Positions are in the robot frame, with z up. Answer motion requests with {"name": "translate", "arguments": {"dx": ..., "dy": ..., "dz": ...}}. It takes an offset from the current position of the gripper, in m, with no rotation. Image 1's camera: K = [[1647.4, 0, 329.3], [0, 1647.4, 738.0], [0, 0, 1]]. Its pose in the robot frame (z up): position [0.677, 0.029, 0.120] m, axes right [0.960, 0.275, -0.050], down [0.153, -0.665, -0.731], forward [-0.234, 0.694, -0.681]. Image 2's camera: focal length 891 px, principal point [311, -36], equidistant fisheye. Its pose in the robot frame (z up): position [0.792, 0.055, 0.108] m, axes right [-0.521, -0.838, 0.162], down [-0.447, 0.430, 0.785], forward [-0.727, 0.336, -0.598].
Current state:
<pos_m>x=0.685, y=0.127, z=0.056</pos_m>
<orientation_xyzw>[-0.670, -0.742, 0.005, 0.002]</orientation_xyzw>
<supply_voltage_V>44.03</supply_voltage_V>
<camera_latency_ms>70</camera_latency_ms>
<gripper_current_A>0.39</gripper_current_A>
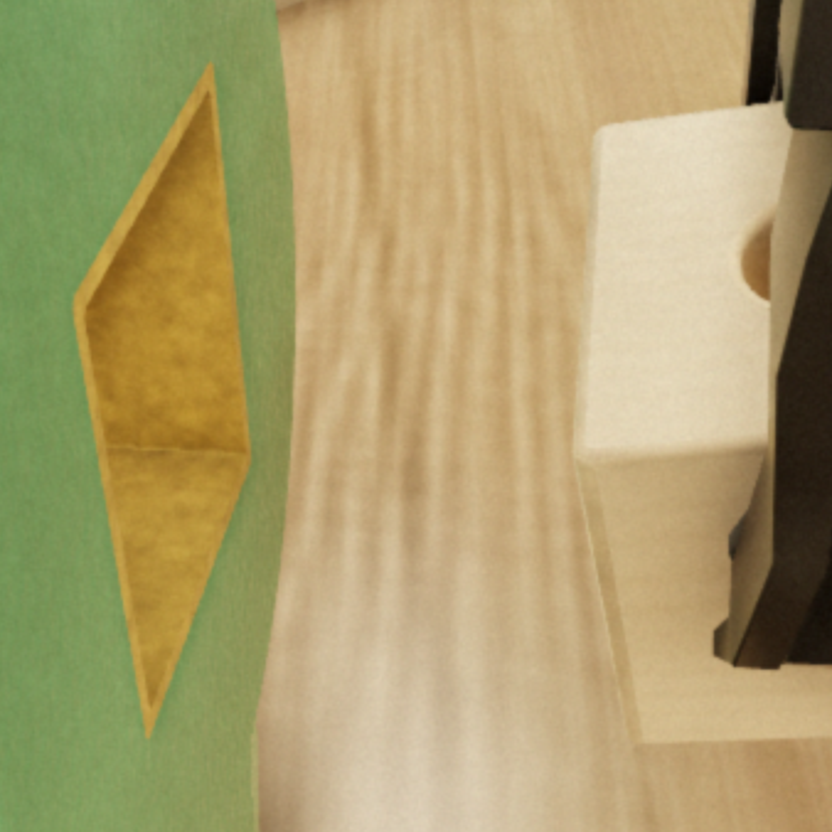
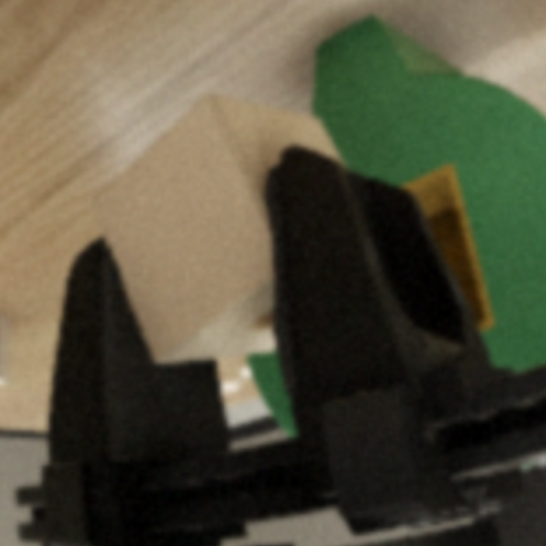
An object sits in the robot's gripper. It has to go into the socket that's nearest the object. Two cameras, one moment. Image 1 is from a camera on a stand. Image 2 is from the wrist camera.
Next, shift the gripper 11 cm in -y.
{"name": "translate", "arguments": {"dx": 0.000, "dy": -0.110, "dz": 0.000}}
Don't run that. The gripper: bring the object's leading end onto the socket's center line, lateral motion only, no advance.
{"name": "translate", "arguments": {"dx": 0.000, "dy": -0.001, "dz": 0.003}}
